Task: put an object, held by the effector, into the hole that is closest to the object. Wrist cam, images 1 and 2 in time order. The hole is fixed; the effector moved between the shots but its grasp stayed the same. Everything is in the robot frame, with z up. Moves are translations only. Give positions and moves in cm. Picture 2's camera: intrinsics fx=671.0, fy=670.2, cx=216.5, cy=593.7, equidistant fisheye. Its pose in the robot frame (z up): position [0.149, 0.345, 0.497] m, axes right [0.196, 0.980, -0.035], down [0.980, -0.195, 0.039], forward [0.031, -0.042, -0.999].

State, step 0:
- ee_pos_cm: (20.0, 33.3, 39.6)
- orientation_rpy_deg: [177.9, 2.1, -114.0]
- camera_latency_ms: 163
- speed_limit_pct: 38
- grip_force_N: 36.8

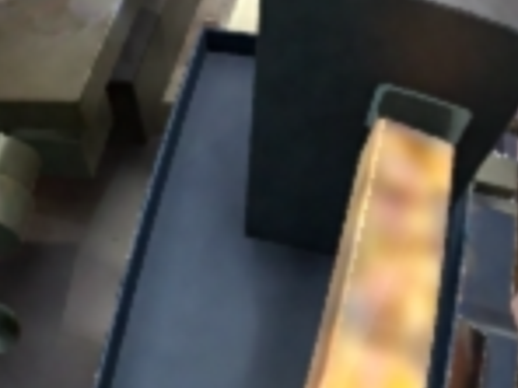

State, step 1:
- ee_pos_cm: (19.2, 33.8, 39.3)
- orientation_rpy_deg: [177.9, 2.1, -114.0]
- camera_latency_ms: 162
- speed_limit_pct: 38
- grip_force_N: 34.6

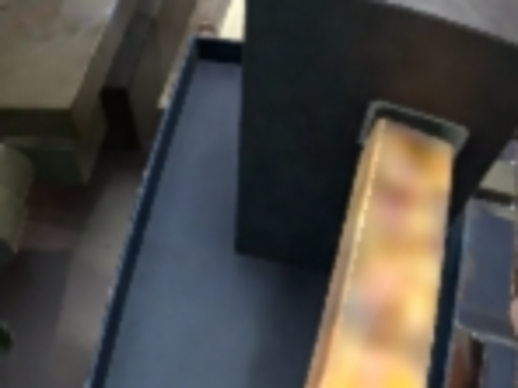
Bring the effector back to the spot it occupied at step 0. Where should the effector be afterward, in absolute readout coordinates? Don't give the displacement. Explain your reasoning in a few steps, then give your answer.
Now at (19.2, 33.8, 39.3)
Move by (0.8, -0.5, 0.3)
x: 19.2 + 0.8 = 20.0
y: 33.8 - 0.5 = 33.3
z: 39.3 + 0.3 = 39.6
=> (20.0, 33.3, 39.6)
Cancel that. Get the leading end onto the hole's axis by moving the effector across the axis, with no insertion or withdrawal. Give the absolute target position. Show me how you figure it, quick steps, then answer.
Now at (19.2, 33.8, 39.3)
Move by (0.0, 0.1, 0.0)
x: 19.2 + 0.0 = 19.2
y: 33.8 + 0.1 = 33.9
z: 39.3 + 0.0 = 39.3
=> (19.2, 33.9, 39.3)
